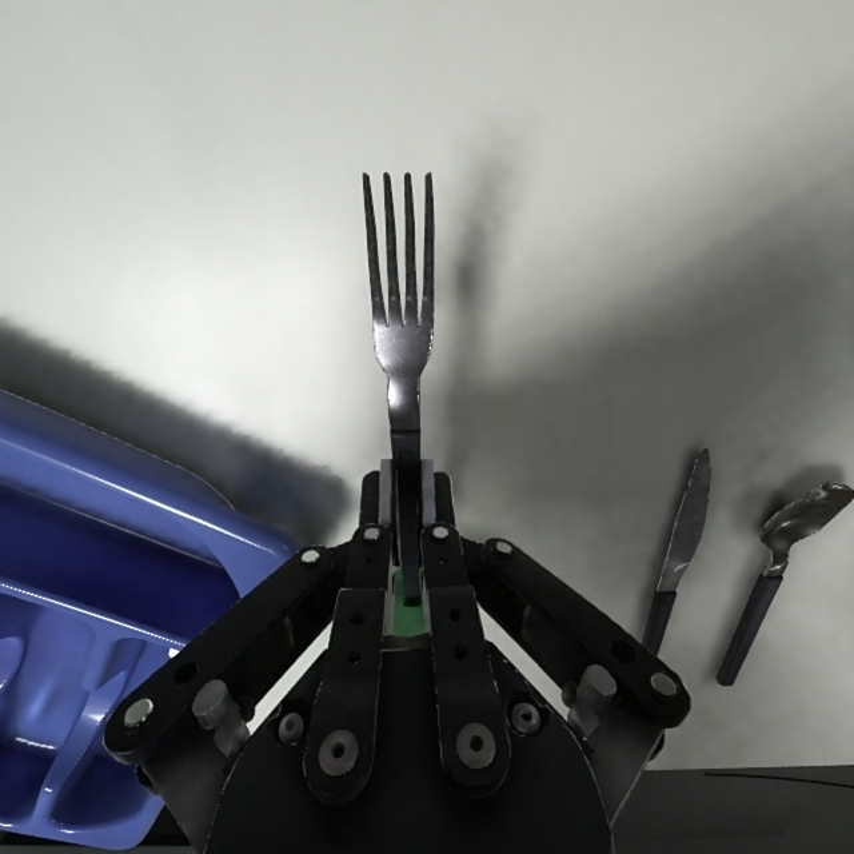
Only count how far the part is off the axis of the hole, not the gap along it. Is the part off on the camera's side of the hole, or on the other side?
the other side

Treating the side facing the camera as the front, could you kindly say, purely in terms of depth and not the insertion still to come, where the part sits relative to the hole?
Behind it

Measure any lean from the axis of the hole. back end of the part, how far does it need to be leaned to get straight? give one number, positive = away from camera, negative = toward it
+12°

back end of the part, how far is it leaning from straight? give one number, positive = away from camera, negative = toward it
-12°

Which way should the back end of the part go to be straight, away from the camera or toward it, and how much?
Away from the camera, 12 degrees.
